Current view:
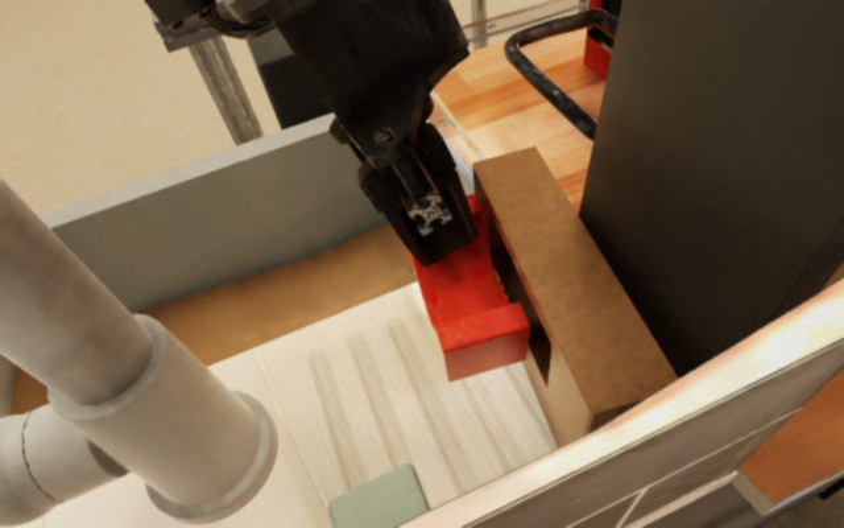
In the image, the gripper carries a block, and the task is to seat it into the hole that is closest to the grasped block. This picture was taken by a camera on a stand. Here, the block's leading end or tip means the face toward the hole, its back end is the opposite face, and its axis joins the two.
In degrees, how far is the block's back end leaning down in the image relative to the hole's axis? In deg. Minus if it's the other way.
+0.4
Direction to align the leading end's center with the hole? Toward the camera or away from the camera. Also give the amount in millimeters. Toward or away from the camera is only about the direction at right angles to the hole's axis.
Unclear from this view: probably between 17.0 mm toward and 7.0 mm toward. I'd look again from closer, or from another side.
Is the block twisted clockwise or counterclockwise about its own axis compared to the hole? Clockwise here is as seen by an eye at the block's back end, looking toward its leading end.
Clockwise
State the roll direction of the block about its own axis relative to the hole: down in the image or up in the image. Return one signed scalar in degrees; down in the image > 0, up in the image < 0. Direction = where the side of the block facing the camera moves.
+6.1
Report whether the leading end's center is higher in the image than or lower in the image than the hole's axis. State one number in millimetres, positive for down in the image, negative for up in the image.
-8.8
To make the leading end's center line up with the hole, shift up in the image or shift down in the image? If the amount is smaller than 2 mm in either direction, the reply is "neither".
Down
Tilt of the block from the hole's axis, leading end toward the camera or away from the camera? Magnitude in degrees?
0.0°
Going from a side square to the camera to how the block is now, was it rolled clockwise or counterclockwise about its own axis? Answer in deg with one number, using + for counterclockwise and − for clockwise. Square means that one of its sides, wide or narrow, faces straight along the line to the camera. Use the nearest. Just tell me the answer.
+30.5
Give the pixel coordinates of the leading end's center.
[499, 274]
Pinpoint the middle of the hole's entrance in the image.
[516, 294]
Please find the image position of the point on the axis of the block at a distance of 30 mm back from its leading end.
[423, 296]
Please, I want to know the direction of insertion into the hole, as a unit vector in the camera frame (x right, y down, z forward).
[0.96, -0.26, 0.05]
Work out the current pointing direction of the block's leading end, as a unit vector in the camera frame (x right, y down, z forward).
[0.96, -0.27, 0.05]
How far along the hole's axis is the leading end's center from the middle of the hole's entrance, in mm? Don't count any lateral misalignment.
1.4 mm
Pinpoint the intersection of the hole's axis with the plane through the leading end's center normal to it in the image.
[512, 295]
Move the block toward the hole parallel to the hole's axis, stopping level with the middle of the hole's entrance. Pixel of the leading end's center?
[503, 273]
